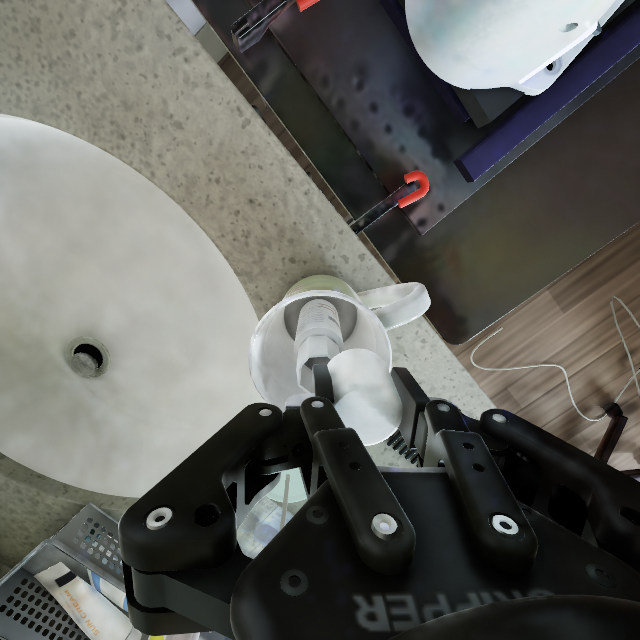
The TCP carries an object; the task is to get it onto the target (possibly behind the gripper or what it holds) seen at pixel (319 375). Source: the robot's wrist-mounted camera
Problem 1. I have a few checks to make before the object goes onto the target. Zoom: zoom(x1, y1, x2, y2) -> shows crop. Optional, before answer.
zoom(260, 270, 440, 450)
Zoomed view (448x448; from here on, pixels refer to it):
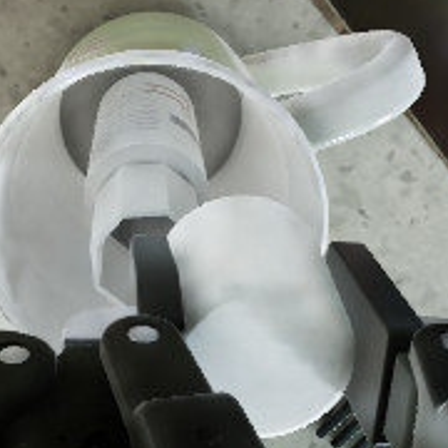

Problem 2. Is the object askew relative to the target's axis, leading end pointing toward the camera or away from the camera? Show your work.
Leading end at (237, 266)
30 mm back along its center line: (260, 350)
If it were straight, that would be at (257, 343)
The difference has a component of 7.6 px away from the camera
At about 4.95 px/mm, that's 7.6 / 4.95 = 1.5 mm
Its tail end leans asin(1.5 / 30) = 3° that way, so its leading end points toward the camera
Answer: toward

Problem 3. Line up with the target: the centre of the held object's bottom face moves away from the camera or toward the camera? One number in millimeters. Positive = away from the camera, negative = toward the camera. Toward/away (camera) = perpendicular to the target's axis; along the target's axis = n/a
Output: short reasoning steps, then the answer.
Leading end at (237, 266), target at (148, 262)
Gap along the axis ≈ 22.7 mm
Pushed straight on, it lands at (226, 222)
Its miss has a component of 30.0 px toward the camera
Scale that way ≈ 3.87 px/mm
Offset = 30.0 / 3.87 = 7.8 mm
Answer: 7.8
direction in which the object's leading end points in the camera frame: [-0.04, -0.34, 0.94]
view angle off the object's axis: 30°
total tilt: 3°
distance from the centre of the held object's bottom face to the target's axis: 21.0 mm
